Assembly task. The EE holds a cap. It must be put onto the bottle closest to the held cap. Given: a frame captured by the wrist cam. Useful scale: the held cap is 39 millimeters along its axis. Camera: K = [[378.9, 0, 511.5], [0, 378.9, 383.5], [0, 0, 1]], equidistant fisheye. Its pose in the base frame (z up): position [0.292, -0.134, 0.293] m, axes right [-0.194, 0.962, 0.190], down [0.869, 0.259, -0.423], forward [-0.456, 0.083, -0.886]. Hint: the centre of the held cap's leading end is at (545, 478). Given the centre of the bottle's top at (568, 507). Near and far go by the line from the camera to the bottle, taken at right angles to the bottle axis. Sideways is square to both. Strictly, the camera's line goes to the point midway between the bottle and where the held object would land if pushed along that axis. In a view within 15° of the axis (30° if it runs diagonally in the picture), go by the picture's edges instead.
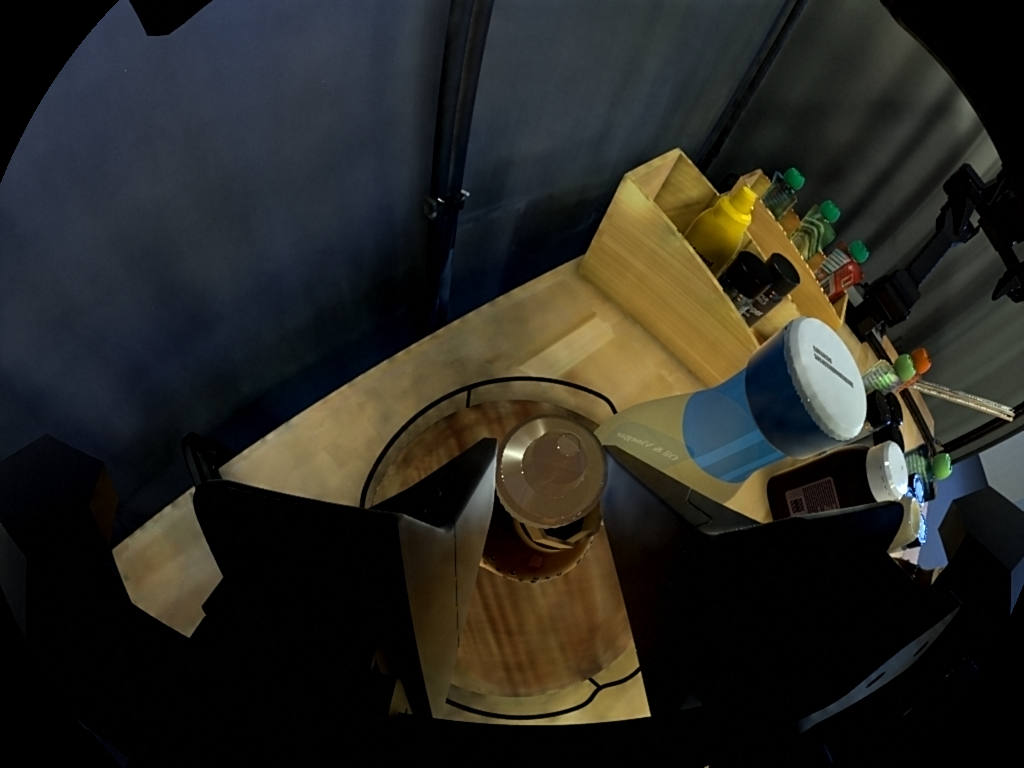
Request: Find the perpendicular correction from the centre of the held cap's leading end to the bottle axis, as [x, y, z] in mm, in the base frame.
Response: [6.7, 9.3, 0.0]
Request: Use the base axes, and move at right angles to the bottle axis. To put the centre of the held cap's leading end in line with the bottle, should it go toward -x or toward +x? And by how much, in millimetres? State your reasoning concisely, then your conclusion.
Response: Move toward the bottom of the picture ≈ 11.1 mm, along [0.78, 0.62, 0.00]
Move further from the camera ≈ 3.1 mm, along [-0.62, 0.78, 0.00]
x: 11.1 × 0.78 + 3.1 × -0.62 = 6.7 mm
Final answer: +x, 6.7 mm
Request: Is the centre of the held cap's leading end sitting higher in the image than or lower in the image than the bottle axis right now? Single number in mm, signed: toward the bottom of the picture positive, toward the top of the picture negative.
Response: -11.1
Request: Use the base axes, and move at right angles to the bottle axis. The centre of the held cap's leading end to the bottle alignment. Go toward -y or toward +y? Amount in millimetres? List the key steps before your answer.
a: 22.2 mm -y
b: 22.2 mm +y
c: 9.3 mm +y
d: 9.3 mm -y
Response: Move toward the bottom of the picture ≈ 11.1 mm, along [0.78, 0.62, 0.00]
Move further from the camera ≈ 3.1 mm, along [-0.62, 0.78, 0.00]
y: 11.1 × 0.62 + 3.1 × 0.78 = 9.3 mm
Final answer: c
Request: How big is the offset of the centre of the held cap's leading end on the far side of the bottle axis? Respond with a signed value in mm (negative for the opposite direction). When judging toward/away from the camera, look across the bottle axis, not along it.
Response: -3.1
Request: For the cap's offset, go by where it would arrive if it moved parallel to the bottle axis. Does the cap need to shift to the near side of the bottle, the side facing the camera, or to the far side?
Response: far
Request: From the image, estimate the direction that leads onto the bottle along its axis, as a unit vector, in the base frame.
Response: [0.00, 0.00, -1.00]
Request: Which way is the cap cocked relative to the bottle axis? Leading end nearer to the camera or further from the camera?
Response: Further
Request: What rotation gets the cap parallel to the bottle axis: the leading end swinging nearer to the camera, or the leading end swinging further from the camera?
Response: Nearer
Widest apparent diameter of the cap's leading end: 102 px
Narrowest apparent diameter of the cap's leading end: 99 px
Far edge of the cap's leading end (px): (589, 454)
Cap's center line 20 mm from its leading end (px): (555, 464)
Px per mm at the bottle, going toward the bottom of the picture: 3.2
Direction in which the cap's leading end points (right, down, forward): [-0.03, 0.41, 0.91]
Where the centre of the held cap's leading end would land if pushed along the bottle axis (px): (543, 479)
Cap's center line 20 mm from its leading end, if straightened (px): (567, 462)
